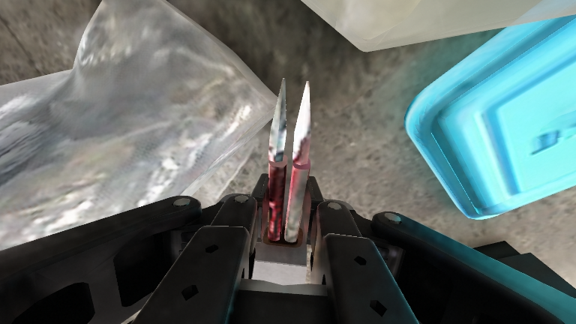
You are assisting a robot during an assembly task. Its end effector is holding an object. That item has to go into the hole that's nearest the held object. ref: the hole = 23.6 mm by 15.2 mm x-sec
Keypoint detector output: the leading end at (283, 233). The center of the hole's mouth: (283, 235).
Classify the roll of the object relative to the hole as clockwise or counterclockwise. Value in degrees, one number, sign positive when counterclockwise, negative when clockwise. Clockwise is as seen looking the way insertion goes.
4
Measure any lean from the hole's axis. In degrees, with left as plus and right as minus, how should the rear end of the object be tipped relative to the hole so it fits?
+3°
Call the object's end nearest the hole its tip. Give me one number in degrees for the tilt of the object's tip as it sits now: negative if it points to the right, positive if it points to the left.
+3°
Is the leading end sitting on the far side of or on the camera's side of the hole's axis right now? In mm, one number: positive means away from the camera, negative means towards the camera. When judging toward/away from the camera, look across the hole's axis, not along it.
0.1
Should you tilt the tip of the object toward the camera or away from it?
toward
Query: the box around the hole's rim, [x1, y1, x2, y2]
[266, 226, 299, 245]
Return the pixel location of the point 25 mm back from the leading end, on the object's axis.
(285, 209)
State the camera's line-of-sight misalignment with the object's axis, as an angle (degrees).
36
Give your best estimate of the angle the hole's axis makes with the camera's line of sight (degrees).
41
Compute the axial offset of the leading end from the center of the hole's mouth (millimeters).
1.9
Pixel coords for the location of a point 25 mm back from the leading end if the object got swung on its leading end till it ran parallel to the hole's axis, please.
(283, 207)
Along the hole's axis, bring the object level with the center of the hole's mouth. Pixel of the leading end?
(283, 235)
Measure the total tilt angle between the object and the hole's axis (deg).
6
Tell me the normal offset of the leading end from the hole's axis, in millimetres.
0.3
